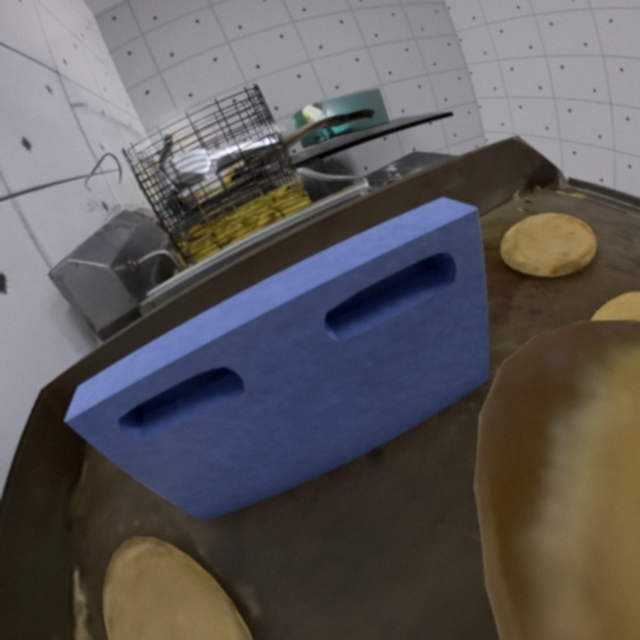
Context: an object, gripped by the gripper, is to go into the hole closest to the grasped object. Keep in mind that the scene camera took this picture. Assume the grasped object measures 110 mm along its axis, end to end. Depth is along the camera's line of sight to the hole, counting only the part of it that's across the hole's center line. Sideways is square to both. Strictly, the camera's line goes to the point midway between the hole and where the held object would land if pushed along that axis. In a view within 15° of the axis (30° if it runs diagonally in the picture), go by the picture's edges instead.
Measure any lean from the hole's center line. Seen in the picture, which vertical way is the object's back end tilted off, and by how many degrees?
Up, 5°
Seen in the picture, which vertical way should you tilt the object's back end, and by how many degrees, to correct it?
Down, 5°
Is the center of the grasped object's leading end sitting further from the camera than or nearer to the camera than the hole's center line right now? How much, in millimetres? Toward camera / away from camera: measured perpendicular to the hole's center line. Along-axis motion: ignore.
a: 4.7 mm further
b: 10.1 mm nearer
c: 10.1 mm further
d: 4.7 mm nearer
b
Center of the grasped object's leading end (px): (517, 356)
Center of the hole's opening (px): (395, 294)
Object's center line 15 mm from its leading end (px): (587, 406)
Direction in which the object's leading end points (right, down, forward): [-0.32, -0.40, 0.86]
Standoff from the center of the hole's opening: 47.7 mm
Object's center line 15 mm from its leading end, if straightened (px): (582, 413)
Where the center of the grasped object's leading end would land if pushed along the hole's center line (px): (386, 258)
